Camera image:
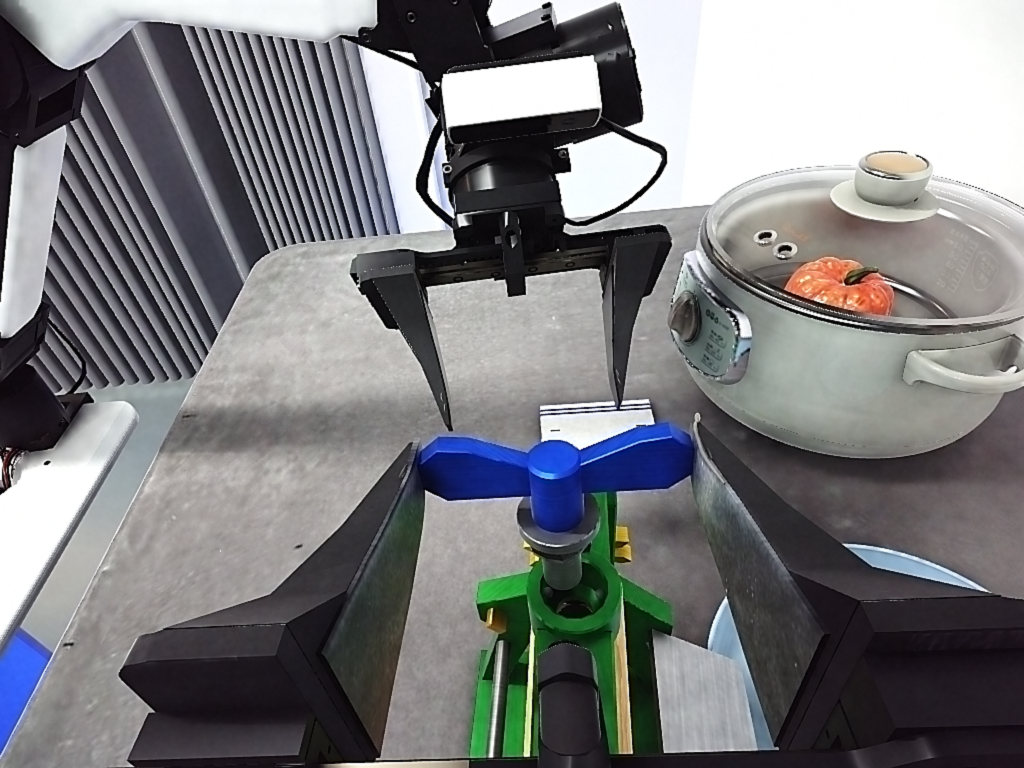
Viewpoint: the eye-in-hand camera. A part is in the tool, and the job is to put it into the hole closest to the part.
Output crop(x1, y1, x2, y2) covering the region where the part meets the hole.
crop(440, 480, 610, 650)
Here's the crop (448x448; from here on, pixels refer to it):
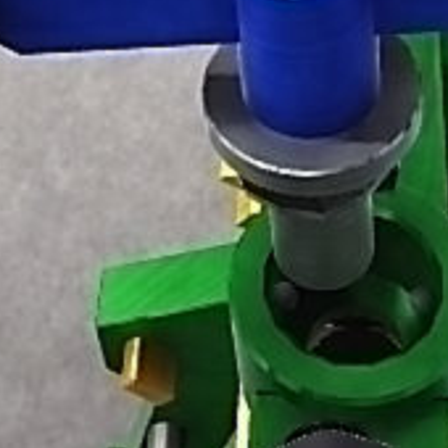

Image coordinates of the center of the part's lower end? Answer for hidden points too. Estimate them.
[324, 254]

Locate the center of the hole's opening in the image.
[352, 281]

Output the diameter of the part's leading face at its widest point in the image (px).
100

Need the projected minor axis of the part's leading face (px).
85

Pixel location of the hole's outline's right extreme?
[437, 280]

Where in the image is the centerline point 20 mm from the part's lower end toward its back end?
[315, 146]

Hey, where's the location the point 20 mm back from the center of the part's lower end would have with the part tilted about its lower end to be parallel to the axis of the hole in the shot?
[319, 159]

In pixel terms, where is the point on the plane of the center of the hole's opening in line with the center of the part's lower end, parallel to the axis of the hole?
[324, 260]

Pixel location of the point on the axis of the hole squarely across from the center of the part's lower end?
[352, 275]

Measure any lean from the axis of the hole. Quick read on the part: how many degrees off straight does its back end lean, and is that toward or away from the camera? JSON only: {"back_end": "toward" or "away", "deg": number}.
{"back_end": "away", "deg": 5}

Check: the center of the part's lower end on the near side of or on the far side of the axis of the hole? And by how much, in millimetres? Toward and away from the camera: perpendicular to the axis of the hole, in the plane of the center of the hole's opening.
2.8 mm to the far side

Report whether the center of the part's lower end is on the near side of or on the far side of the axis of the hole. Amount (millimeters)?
2.8 mm to the far side
